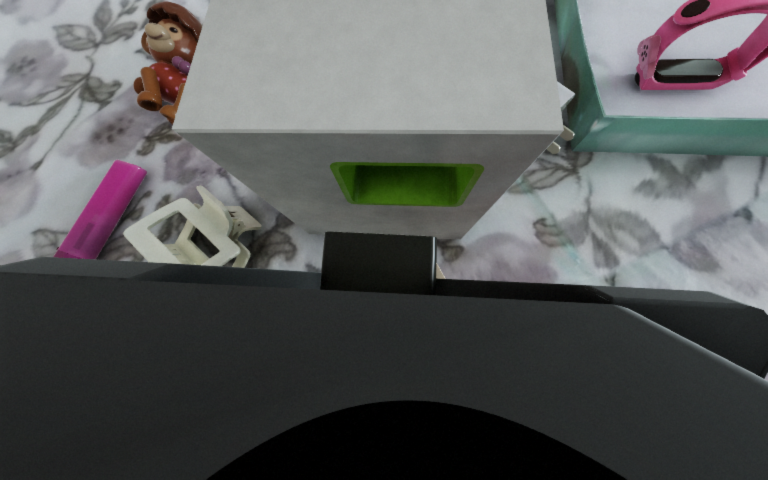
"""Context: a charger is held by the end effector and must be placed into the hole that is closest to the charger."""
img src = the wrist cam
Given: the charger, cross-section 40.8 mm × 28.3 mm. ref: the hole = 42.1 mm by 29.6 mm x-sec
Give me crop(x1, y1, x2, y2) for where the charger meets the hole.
crop(220, 50, 500, 330)
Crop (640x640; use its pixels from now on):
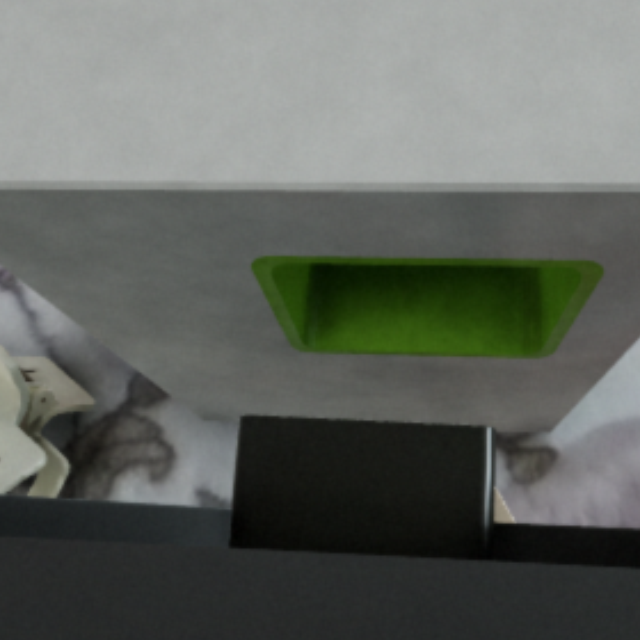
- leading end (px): x=368, y=431
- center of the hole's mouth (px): x=421, y=315
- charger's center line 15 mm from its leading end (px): x=364, y=516
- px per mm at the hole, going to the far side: 2.9
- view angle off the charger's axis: 82°
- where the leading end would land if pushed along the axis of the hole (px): x=373, y=353
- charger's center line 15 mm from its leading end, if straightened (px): x=363, y=516
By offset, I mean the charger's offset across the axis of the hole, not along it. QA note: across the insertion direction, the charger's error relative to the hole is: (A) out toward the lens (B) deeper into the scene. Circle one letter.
B
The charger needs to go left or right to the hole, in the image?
Right
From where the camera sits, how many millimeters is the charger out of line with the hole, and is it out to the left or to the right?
7.9 mm, to the left
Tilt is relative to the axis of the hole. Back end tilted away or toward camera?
away
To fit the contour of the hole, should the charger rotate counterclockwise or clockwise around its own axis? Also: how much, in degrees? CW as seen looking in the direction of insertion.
counterclockwise, 3°
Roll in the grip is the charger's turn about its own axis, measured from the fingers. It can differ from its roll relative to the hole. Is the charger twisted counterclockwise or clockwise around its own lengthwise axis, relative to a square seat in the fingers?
counterclockwise
